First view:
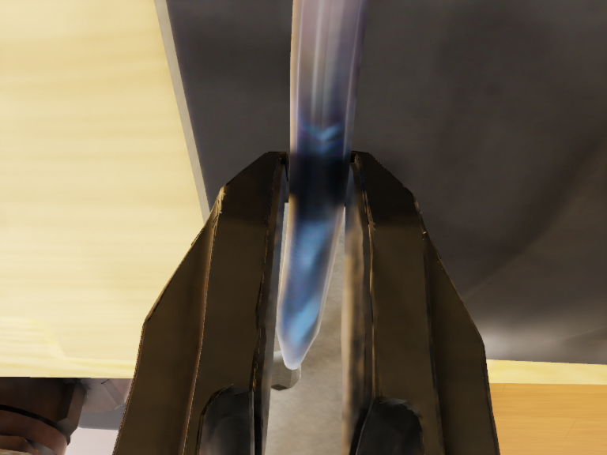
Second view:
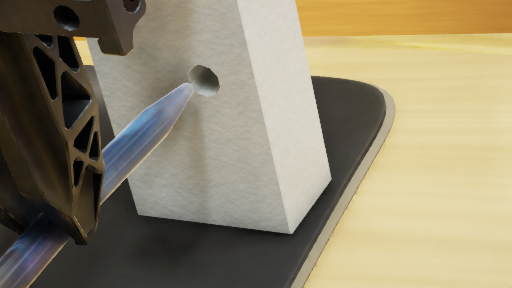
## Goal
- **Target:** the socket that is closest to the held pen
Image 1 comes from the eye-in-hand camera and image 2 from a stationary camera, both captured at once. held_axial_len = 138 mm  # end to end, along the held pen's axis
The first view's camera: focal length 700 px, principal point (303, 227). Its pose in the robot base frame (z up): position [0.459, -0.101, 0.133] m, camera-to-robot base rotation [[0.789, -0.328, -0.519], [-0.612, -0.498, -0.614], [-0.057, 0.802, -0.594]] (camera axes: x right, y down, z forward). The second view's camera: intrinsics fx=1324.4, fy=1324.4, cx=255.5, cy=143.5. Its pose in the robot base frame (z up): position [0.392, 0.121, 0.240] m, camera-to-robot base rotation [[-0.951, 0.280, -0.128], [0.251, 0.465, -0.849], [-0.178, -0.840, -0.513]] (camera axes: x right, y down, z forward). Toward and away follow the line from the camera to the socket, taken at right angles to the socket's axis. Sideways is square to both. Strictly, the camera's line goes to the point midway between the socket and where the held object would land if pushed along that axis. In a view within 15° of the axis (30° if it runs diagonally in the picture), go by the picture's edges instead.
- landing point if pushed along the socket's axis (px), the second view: (195, 81)
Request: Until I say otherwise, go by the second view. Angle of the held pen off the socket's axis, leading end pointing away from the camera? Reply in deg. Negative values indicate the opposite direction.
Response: 0
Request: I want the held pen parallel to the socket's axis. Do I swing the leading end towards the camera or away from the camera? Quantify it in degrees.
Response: 0 deg
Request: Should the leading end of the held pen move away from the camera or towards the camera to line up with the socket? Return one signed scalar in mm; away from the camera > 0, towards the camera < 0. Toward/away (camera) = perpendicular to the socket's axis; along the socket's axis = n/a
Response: -2.4
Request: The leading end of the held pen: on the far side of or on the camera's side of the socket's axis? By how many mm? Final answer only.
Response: 2.4 mm to the far side
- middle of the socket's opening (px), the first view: (279, 370)
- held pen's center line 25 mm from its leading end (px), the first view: (297, 312)
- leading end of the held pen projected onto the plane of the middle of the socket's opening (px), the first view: (291, 369)
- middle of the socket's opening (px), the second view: (203, 80)
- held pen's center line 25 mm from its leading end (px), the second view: (146, 133)
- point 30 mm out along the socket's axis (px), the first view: (285, 310)
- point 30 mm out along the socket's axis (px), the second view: (152, 134)
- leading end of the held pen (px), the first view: (292, 362)
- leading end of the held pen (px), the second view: (188, 88)
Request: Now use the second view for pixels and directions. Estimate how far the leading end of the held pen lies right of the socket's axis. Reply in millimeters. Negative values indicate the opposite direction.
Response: -1.7
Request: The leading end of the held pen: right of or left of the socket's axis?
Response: left
